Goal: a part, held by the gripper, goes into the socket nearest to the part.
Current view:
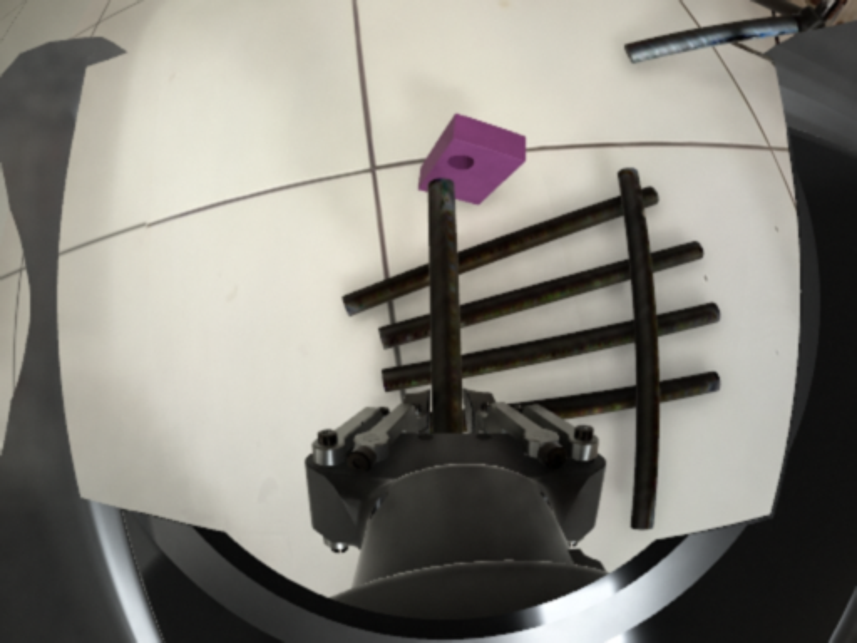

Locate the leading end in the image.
[441, 185]
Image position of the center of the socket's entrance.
[461, 162]
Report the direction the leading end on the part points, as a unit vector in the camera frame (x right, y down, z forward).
[-0.01, -0.96, 0.28]
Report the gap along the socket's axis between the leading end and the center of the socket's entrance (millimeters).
22.5
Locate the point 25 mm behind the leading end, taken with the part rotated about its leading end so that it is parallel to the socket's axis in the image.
[438, 219]
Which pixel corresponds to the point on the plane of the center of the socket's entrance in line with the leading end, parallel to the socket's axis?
[444, 158]
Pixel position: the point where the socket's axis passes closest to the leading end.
[459, 190]
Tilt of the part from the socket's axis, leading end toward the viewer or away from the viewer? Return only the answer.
Away
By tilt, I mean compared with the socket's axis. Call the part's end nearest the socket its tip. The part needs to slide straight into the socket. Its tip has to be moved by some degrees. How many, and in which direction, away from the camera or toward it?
5 degrees, toward the camera.
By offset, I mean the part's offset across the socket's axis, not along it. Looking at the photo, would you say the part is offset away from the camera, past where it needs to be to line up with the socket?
No
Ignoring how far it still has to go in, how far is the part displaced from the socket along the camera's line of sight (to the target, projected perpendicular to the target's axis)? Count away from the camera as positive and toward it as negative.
-3.7 mm
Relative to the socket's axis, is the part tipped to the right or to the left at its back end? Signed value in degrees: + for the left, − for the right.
-6
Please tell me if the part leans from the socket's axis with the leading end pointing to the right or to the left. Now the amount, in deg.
6° left
